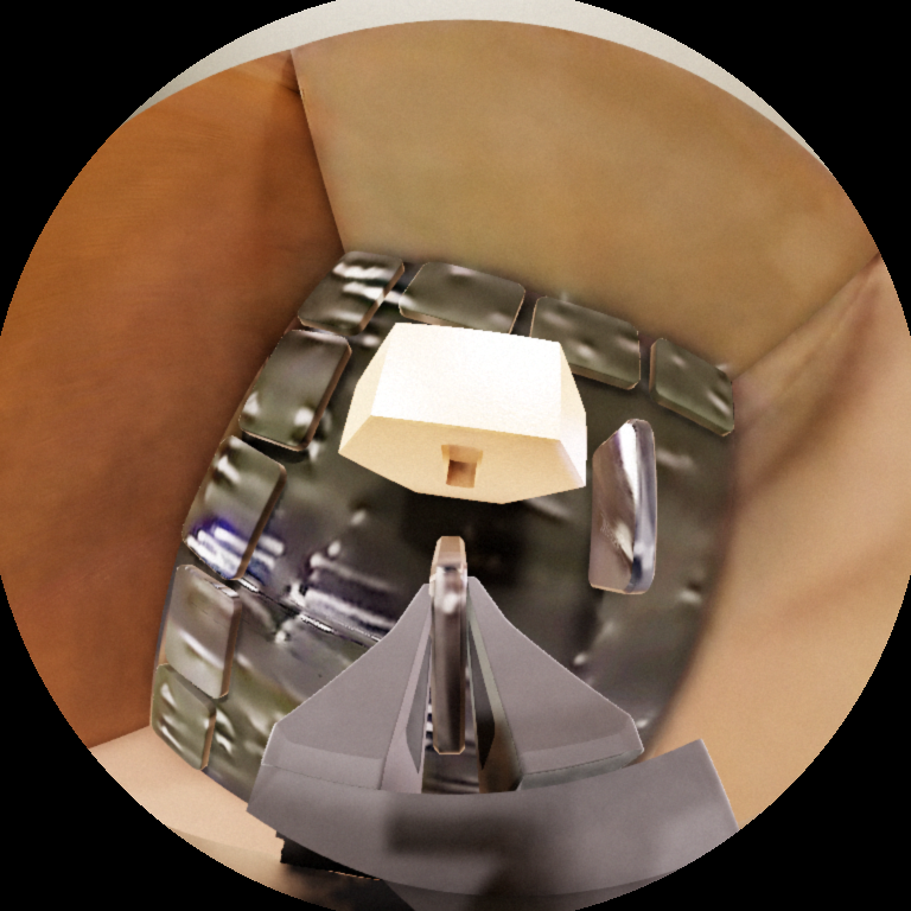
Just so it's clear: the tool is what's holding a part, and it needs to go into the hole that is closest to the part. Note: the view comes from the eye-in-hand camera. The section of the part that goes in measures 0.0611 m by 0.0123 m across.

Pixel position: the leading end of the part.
(450, 546)
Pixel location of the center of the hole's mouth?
(461, 471)
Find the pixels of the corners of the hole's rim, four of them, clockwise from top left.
(440, 443), (485, 449), (473, 488), (445, 485)
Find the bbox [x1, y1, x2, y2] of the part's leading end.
[433, 534, 464, 564]
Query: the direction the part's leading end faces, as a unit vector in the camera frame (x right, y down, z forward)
[0.00, -1.00, 0.05]
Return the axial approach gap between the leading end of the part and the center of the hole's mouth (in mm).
30.5 mm
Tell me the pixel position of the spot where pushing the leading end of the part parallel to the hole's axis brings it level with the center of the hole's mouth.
(460, 471)
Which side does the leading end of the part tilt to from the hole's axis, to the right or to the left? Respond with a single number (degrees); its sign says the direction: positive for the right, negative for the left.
-7.8
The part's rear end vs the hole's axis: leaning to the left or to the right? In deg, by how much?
Right, 7.8°
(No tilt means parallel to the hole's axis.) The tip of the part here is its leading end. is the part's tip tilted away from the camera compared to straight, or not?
no
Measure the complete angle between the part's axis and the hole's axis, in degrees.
16.4°
